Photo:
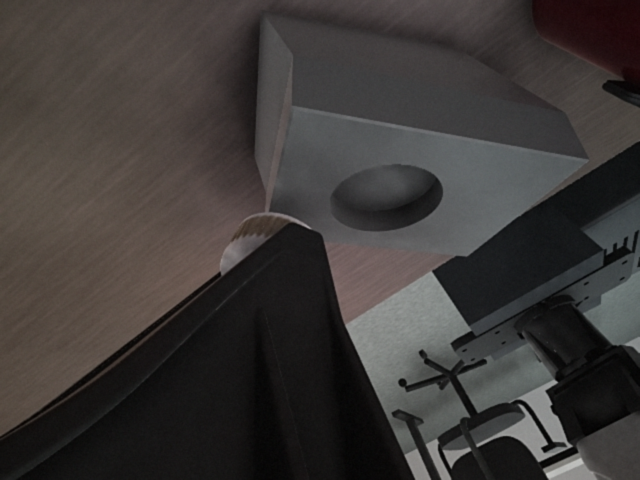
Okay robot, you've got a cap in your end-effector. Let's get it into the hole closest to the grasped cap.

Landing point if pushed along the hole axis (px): (282, 217)
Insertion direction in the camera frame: [-0.02, -0.87, 0.50]
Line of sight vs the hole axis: 55°
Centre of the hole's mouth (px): (385, 202)

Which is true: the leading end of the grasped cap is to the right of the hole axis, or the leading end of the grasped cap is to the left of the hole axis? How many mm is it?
Left, 34.1 mm

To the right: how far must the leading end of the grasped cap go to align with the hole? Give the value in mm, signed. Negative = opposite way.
+34.1
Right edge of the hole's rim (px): (441, 199)

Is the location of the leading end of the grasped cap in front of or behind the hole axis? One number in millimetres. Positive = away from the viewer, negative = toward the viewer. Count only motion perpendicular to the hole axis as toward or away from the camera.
+5.8

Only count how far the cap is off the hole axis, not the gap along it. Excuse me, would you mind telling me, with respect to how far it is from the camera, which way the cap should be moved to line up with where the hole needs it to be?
Nearer the camera
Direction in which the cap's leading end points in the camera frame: [0.23, -0.67, 0.71]

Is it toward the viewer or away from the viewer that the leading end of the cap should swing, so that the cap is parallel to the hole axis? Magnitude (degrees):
Toward, 18°

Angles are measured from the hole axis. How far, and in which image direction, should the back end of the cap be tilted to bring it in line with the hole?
14° to the right

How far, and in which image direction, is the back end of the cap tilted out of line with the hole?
14° to the left
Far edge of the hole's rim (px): (380, 231)
